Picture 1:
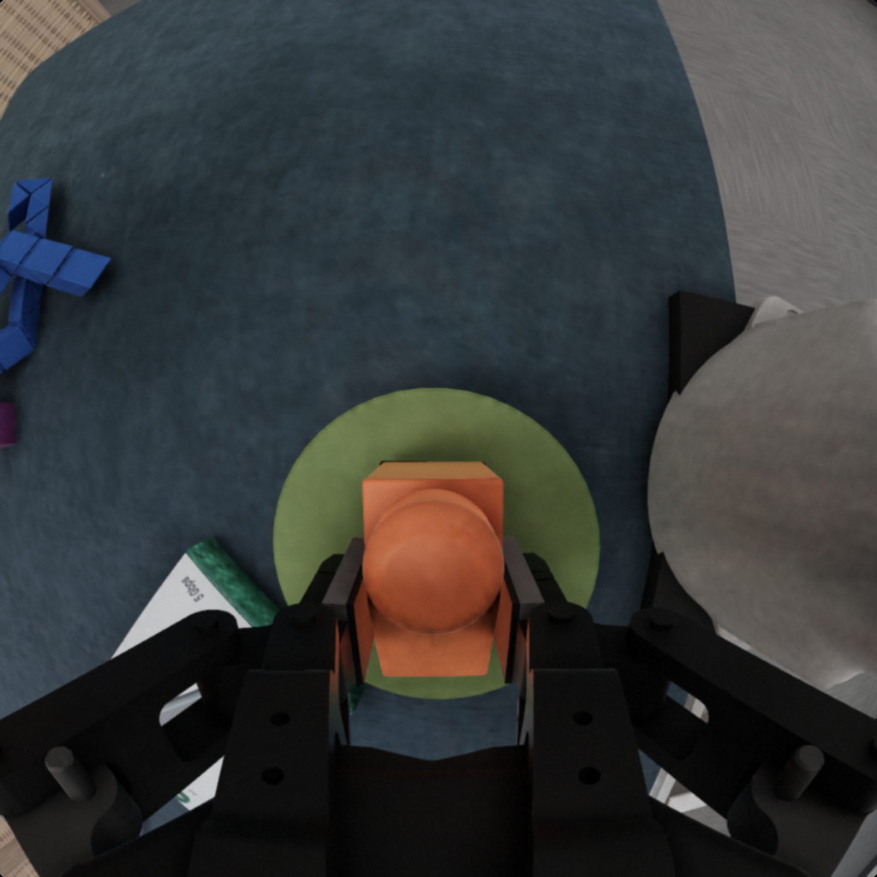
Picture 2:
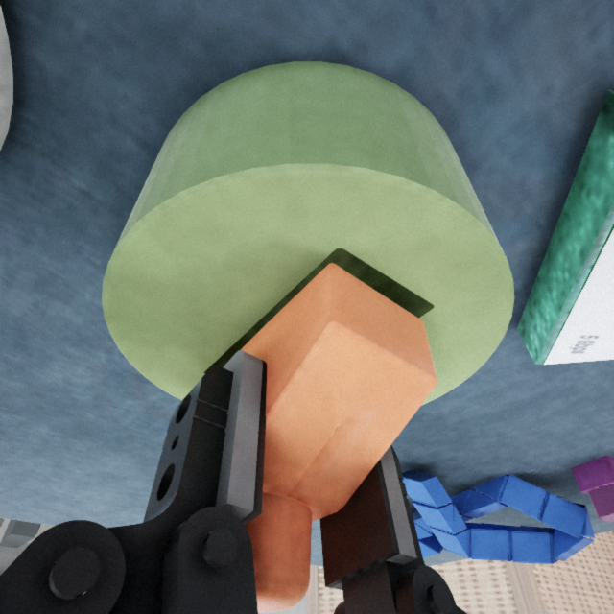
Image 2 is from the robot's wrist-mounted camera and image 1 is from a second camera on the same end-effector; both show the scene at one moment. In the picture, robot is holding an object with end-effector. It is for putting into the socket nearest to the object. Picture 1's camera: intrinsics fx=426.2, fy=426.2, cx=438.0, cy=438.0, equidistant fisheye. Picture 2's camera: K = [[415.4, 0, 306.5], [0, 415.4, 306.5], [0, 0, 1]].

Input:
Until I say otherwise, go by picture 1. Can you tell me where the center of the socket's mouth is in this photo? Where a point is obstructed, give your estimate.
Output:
(432, 561)
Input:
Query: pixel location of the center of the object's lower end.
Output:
(434, 561)
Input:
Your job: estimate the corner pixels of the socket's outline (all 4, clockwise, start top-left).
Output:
(379, 460), (485, 461), (480, 649), (384, 646)
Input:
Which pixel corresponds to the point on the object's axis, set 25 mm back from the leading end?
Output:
(433, 592)
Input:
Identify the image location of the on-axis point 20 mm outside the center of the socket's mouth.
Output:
(426, 583)
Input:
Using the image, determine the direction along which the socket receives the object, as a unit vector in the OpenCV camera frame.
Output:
[0.06, -0.03, 1.00]
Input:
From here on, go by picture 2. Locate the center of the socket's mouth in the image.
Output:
(308, 343)
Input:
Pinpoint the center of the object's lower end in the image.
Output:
(302, 355)
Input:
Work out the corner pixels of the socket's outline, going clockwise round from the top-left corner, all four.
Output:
(202, 373), (338, 245), (436, 306), (289, 404)
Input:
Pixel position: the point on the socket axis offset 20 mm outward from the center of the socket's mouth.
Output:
(308, 406)
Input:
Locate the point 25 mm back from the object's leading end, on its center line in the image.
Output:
(298, 438)
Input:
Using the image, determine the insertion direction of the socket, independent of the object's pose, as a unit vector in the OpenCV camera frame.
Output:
[0.00, -0.75, 0.66]
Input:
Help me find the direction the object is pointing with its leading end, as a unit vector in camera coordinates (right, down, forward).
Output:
[0.03, -0.72, 0.70]
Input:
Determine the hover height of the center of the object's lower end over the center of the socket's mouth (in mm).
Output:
4.1
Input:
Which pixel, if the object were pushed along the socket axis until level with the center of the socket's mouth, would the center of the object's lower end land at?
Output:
(302, 344)
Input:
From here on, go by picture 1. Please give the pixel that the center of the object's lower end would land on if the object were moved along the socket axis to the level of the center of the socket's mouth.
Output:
(435, 557)
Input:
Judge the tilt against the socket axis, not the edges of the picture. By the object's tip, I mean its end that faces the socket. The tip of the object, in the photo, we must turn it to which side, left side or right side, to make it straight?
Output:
right
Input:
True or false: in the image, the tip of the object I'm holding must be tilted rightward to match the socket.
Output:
True
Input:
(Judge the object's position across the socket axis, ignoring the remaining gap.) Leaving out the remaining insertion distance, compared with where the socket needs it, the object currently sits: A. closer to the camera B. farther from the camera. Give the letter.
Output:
A
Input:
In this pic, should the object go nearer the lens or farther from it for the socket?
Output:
Farther
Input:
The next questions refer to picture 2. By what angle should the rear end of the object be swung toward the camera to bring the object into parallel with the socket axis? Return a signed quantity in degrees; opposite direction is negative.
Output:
-3
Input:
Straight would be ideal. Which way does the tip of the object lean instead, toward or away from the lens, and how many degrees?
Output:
Away from the lens, 3°
